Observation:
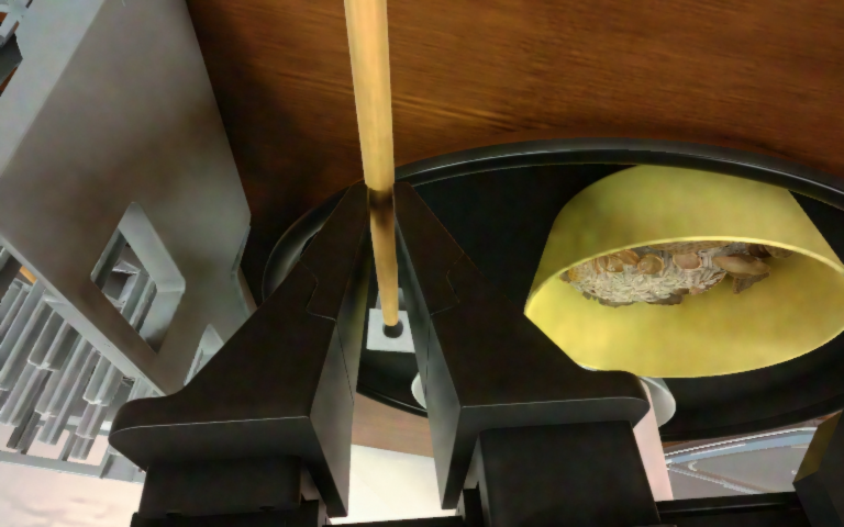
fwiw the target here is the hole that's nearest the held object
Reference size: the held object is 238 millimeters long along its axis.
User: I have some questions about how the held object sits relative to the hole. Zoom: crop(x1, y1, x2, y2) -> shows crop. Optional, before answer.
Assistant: crop(330, 260, 440, 370)
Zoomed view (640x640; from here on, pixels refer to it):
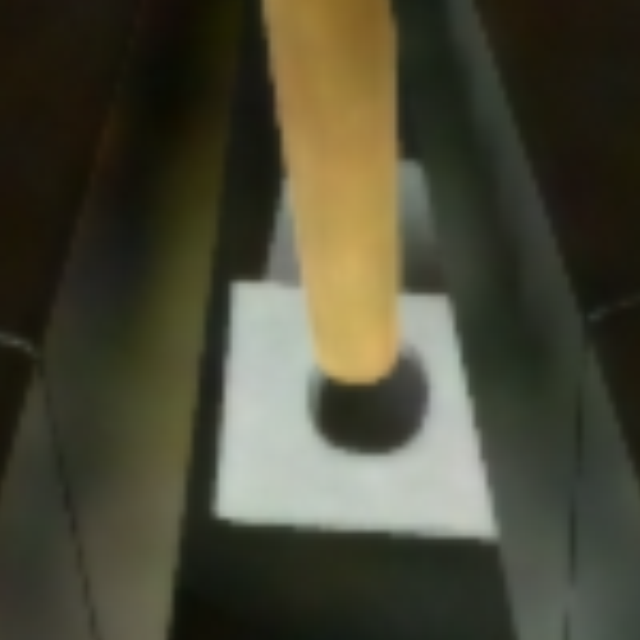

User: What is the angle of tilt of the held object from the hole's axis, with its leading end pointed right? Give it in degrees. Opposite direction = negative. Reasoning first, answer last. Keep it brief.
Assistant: Leading end at (356, 345)
50 mm back along its center line: (340, 139)
If it were straight, that would be at (335, 291)
The difference has a component of 3.3 px right
At about 15.45 px/mm, that's 3.3 / 15.45 = 0.2 mm
Its tail end leans asin(0.2 / 50) = 0° that way
Answer: 0

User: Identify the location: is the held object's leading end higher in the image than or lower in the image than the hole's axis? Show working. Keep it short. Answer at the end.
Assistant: Leading end at (356, 345), hole at (368, 393)
Gap along the axis ≈ 23.3 mm
Pushed straight in, it lands at (364, 364)
Its miss has a component of 29.2 px toward the top of the picture
Scale that way ≈ 11.58 px/mm
Offset = 29.2 / 11.58 = 2.5 mm
Answer: Higher

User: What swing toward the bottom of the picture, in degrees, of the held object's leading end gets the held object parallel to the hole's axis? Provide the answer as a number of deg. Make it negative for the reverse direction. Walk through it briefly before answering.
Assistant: Leading end at (356, 345)
50 mm back along its center line: (340, 139)
If it were straight, that would be at (335, 291)
The difference has a component of 153.3 px toward the top of the picture
At about 15.36 px/mm, that's 153.3 / 15.36 = 10.0 mm
Its tail end leans asin(10.0 / 50) = 12° that way, so its leading end points toward the bottom of the picture
Answer: -12

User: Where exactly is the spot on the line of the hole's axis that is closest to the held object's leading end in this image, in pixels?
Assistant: (361, 377)
